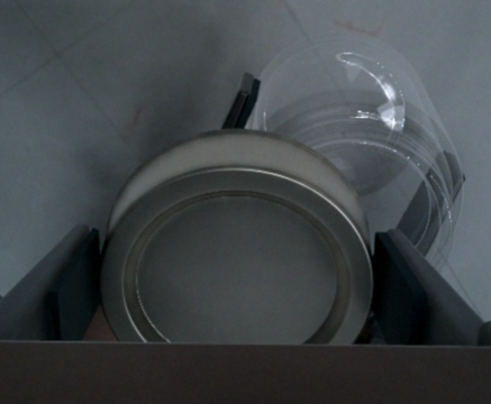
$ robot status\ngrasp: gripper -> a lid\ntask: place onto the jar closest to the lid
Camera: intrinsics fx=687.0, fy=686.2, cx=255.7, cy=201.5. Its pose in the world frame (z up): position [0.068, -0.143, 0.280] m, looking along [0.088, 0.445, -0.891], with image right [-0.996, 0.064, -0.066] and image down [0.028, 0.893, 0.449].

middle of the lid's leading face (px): (238, 251)
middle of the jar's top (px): (350, 235)
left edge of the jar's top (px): (246, 231)
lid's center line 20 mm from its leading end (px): (236, 291)
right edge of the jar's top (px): (455, 238)
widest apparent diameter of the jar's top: 208 px
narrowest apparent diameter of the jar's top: 179 px
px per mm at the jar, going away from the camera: 3.0
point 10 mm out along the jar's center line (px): (352, 252)
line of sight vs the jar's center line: 30°
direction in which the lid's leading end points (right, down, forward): [-0.01, -0.45, 0.89]
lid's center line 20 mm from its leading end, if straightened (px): (231, 291)
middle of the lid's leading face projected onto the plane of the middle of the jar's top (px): (242, 228)
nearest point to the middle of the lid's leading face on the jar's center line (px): (352, 258)

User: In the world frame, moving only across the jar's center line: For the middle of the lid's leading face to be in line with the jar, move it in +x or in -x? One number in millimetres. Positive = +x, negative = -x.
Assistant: -31.7

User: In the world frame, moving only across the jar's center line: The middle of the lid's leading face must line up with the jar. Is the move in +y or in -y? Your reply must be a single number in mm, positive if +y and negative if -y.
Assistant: +3.1

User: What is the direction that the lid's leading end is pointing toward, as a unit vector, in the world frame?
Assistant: [0.07, -0.01, -1.00]

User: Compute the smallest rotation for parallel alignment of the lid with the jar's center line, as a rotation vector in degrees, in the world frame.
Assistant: [0, 4, 0]

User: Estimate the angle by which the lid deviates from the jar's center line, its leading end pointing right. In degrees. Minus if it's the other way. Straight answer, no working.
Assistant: -4

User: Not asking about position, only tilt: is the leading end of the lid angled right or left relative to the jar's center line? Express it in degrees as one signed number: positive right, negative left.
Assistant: -4
